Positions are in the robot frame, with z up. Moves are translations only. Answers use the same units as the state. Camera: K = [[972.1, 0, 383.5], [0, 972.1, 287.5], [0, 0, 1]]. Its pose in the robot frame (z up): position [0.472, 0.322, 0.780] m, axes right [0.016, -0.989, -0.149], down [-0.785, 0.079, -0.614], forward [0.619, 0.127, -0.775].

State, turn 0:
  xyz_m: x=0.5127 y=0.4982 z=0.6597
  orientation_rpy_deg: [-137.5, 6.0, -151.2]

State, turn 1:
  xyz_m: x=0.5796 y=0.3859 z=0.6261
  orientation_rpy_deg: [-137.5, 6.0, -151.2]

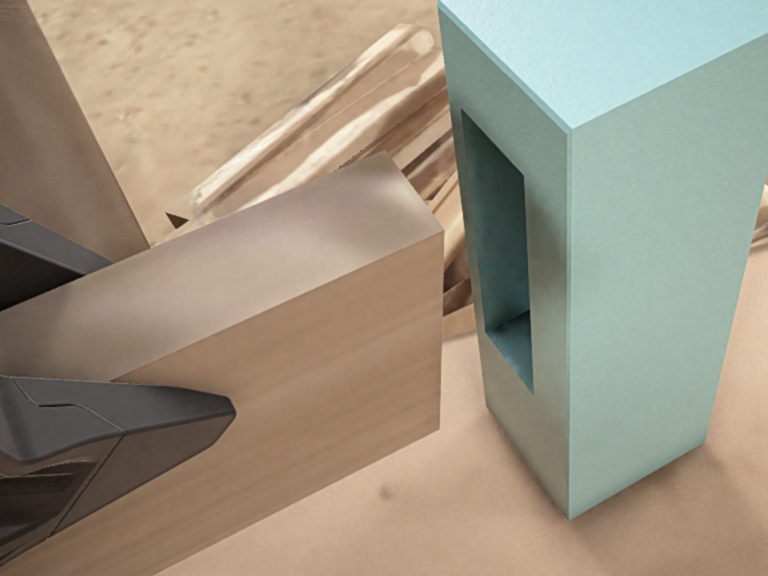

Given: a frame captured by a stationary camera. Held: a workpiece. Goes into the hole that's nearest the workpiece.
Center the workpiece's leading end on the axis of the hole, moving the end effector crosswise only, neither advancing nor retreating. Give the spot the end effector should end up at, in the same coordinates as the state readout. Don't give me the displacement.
x=0.5807 y=0.3865 z=0.6227
